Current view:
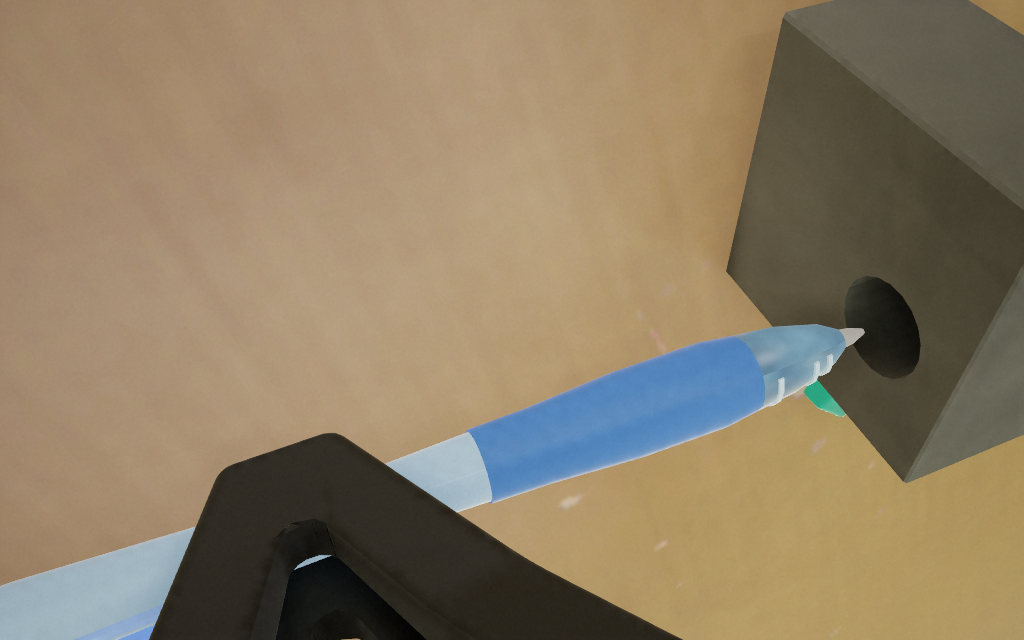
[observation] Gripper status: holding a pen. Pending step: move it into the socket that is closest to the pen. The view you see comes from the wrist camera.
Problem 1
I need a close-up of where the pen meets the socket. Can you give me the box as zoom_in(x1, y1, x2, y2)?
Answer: zoom_in(554, 10, 1024, 480)
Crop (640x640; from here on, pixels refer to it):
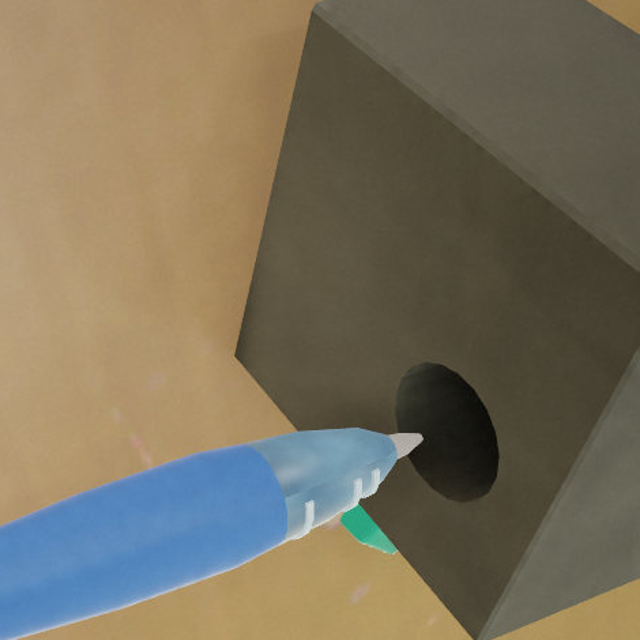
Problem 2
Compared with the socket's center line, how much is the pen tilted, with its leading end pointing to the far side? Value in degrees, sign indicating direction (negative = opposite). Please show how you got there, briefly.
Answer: If it were straight, the pen would be seen about 55° from end-on
It's seen about 56° from end-on
Its tail end leans 56 - 55 = 1° to the far side, so its leading end points to the near side
=> -1
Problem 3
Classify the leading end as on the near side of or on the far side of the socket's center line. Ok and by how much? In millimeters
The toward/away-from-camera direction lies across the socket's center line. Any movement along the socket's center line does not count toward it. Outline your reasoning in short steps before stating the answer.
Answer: Leading end at (420, 437), socket at (444, 433)
Gap along the axis ≈ 8.5 mm
Pushed straight in, it lands at (488, 412)
Its miss has a component of 48.8 px to the near side
Scale that way ≈ 6.1 px/mm
Offset = 48.8 / 6.1 = 8.0 mm
=> near side, 8.0 mm
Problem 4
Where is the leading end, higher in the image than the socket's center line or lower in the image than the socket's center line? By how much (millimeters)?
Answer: higher, 0.4 mm
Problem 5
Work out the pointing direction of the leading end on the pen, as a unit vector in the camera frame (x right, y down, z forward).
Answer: [0.92, -0.29, 0.25]
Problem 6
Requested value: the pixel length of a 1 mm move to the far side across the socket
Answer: 5.8
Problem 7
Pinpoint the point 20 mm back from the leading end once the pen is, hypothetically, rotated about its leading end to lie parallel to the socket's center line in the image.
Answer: (248, 498)
